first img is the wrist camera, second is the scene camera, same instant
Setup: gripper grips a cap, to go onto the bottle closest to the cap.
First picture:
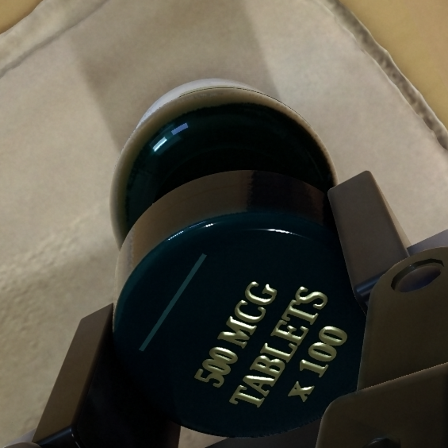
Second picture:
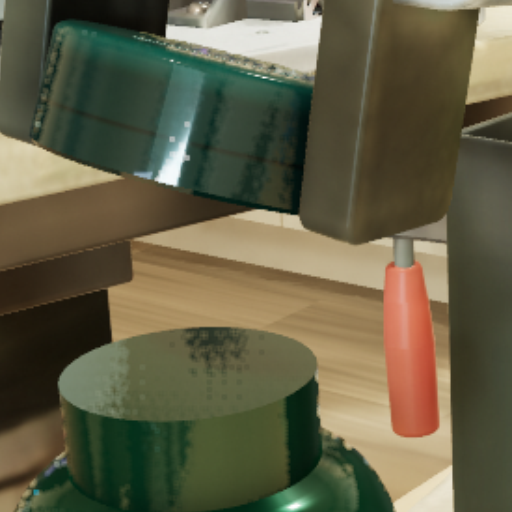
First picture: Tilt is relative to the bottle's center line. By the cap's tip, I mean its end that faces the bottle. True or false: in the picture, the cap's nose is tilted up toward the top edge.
True
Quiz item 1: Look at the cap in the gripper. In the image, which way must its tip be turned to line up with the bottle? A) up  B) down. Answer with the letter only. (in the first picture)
B
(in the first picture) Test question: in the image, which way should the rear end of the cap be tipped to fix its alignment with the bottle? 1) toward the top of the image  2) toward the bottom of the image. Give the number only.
1
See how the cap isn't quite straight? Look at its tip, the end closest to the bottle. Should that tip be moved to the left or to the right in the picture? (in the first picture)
Right
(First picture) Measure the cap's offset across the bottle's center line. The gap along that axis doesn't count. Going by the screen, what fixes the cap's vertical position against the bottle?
Bring it higher
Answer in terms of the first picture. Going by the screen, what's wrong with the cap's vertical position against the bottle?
It's low
